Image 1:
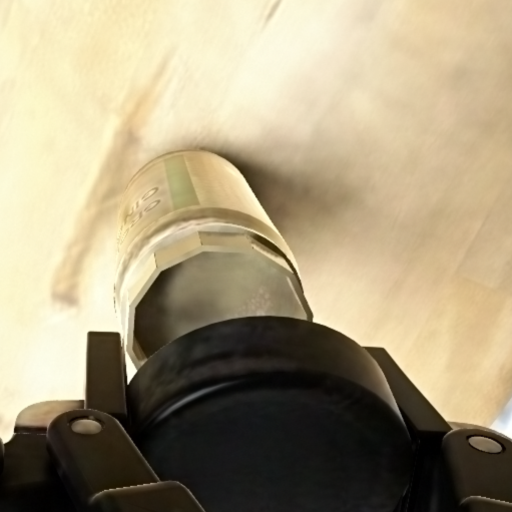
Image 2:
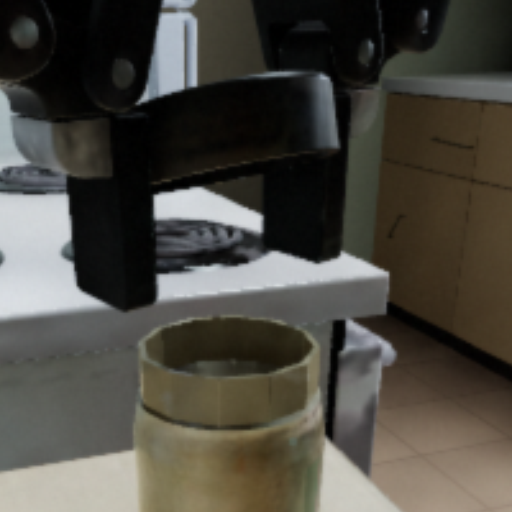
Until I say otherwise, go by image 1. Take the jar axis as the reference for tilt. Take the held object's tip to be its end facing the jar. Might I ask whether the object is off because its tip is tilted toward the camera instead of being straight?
Yes
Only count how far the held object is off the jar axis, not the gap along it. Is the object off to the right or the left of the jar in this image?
The right
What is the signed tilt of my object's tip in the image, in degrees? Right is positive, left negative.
5°
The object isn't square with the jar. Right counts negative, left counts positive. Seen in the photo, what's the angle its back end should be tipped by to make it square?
-5°
